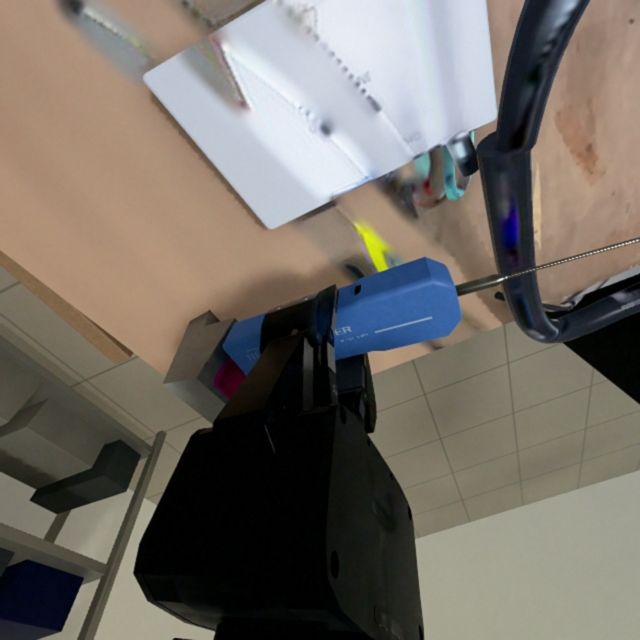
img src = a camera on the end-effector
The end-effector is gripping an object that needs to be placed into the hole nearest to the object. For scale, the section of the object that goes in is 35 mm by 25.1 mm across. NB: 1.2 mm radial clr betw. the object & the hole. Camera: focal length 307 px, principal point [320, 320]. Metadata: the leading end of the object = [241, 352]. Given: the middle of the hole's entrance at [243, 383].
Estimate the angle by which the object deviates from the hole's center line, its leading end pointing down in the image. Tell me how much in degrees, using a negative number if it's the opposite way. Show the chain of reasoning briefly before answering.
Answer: Leading end at [241, 352]
50 mm back along its center line: [306, 333]
If it were straight, that would be at [302, 339]
The difference has a component of 5.7 px up in the image
At about 1.65 px/mm, that's 5.7 / 1.65 = 3.5 mm
Its back end leans asin(3.5 / 50) = 4° that way, so its leading end points down in the image
=> +4
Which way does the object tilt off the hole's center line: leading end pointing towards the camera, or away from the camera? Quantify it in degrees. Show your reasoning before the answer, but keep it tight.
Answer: If it were straight, the object would be seen about 46° from end-on
It's seen about 54° from end-on
Its back end leans 54 - 46 = 8° away from the camera, so its leading end points towards the camera
=> Towards, 8°
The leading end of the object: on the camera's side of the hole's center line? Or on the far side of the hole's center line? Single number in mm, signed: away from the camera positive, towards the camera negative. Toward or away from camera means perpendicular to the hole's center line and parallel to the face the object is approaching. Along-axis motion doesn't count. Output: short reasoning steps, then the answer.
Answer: Leading end at [241, 352], hole at [243, 383]
Gap along the axis ≈ 4.9 mm
Pushed straight in, it lands at [236, 353]
Its miss has a component of 2.9 px towards the camera
Scale that way ≈ 1.08 px/mm
Offset = 2.9 / 1.08 = 2.7 mm
=> -2.7
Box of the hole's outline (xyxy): [216, 350, 265, 416]
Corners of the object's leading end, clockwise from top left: [232, 323], [258, 356], [249, 380], [220, 347]
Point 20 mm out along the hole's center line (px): [265, 380]
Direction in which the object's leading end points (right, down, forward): [-0.90, 0.26, 0.36]
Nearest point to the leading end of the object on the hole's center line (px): [248, 382]
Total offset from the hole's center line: 21.2 mm
